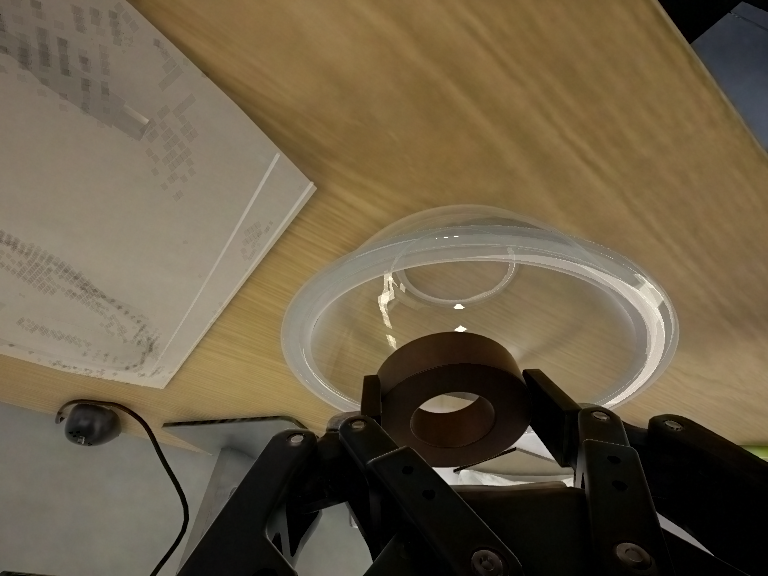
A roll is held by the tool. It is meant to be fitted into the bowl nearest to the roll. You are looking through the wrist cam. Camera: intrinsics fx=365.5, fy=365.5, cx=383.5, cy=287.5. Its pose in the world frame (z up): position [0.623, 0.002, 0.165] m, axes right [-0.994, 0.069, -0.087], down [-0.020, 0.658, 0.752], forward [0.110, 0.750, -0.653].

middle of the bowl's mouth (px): (461, 375)
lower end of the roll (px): (445, 386)
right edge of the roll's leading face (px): (518, 378)
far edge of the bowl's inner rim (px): (462, 433)
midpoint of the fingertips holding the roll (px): (449, 386)
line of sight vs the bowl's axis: 62 degrees
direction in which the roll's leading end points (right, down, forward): [-0.03, -0.54, 0.84]
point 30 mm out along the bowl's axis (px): (465, 437)
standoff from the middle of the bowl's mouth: 11.6 mm
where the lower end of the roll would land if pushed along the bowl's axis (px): (444, 364)
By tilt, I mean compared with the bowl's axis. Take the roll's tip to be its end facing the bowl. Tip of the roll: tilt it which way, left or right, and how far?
9° to the right
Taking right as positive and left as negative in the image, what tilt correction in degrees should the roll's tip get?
9°
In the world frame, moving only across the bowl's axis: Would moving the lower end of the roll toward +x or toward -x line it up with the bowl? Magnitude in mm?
-x, 8.7 mm
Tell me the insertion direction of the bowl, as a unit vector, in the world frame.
[0.00, 0.00, -1.00]
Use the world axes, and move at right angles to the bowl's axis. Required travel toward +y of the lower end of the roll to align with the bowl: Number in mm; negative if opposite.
9.8
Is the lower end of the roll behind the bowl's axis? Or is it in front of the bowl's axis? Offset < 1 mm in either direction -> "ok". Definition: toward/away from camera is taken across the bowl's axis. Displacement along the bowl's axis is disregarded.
in front
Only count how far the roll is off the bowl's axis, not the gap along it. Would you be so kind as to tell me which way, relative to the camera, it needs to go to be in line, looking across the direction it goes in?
Away from the camera
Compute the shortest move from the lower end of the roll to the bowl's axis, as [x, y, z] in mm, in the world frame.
[-8.7, 9.8, 0.0]
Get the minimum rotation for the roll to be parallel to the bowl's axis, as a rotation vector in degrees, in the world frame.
[-16, 8, 0]
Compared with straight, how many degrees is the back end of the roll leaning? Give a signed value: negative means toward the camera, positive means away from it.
-16°
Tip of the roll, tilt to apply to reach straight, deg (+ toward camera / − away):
16°
